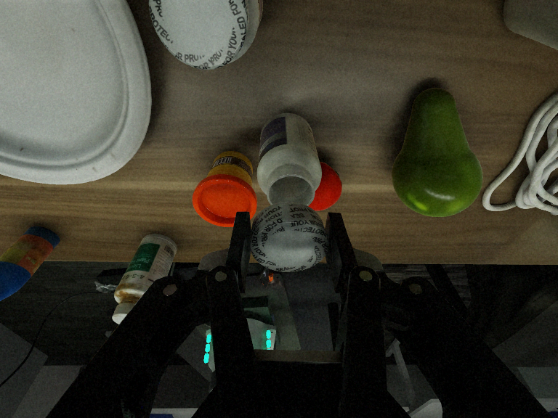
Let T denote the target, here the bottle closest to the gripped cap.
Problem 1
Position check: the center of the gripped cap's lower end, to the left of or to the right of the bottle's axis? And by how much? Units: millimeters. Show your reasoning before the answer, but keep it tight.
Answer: Leading end at (286, 226), bottle at (290, 194)
Gap along the axis ≈ 31.2 mm
Pushed straight on, it lands at (285, 192)
Its miss has a component of 5.5 px to the left
Scale that way ≈ 1.55 px/mm
Offset = 5.5 / 1.55 = 3.5 mm
So: Left, 3.5 mm

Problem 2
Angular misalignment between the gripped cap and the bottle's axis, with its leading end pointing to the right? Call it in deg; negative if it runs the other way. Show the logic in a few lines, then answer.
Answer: Leading end at (286, 226)
10 mm back along its center line: (287, 240)
If it were straight, that would be at (287, 240)
The difference has a component of 0.4 px to the right
At about 1.9 px/mm, that's 0.4 / 1.9 = 0.2 mm
Its back end leans asin(0.2 / 10) = 1° that way, so its leading end points to the left
So: -1

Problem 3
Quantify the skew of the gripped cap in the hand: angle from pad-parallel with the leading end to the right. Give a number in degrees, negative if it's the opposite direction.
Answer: -1

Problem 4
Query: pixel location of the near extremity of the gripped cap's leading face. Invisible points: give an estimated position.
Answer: (284, 199)

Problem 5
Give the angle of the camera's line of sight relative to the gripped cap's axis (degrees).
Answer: 44 degrees
